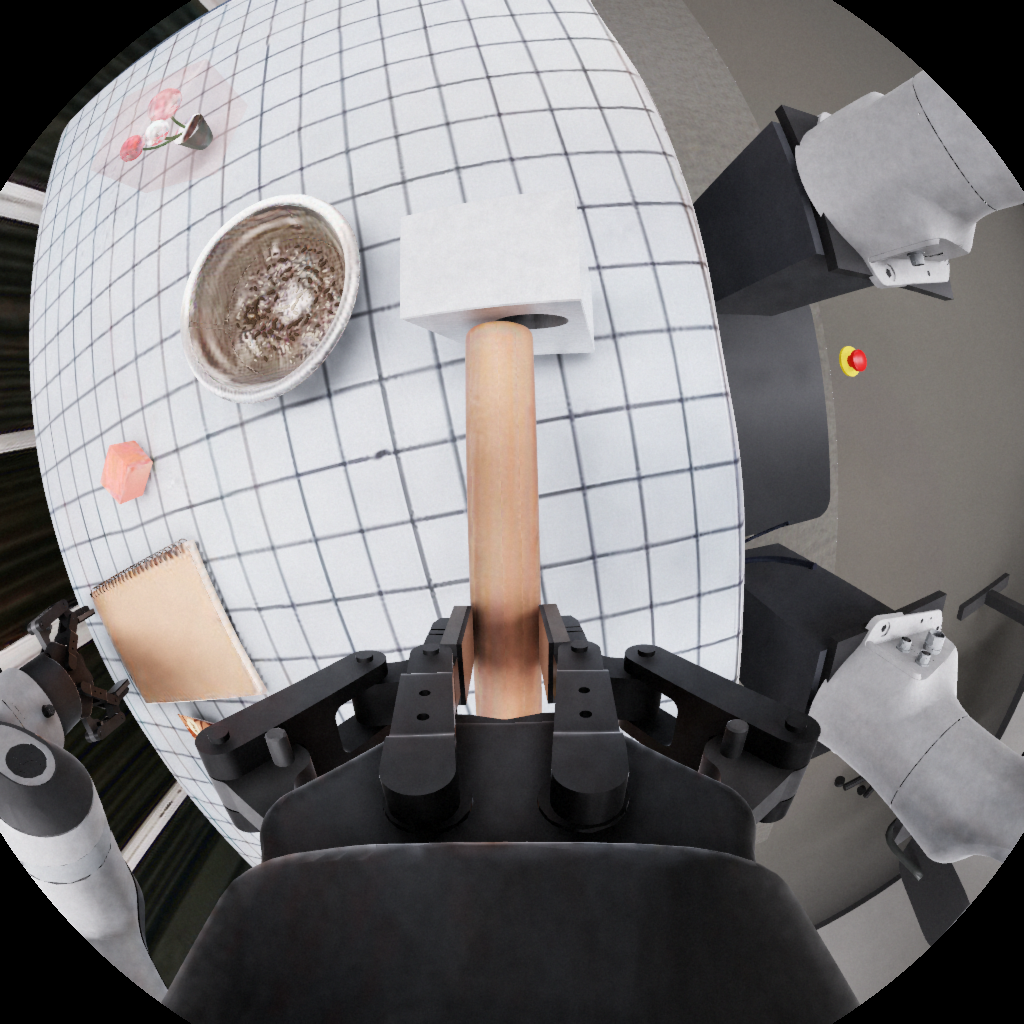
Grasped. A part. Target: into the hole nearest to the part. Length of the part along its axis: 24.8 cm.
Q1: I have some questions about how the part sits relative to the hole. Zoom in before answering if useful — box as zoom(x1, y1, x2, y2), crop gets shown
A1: zoom(350, 260, 640, 550)
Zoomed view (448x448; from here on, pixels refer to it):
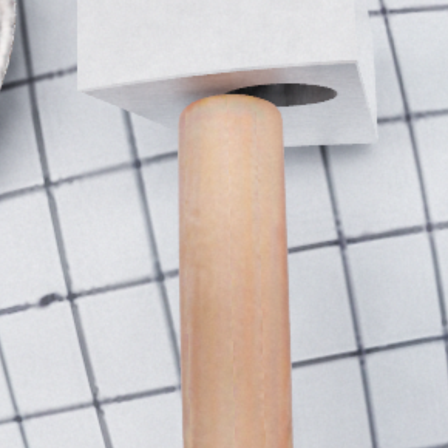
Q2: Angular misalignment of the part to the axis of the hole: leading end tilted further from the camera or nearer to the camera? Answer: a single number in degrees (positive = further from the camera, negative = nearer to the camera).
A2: 13
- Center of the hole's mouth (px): [279, 96]
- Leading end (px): [229, 109]
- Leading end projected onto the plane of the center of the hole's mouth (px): [229, 98]
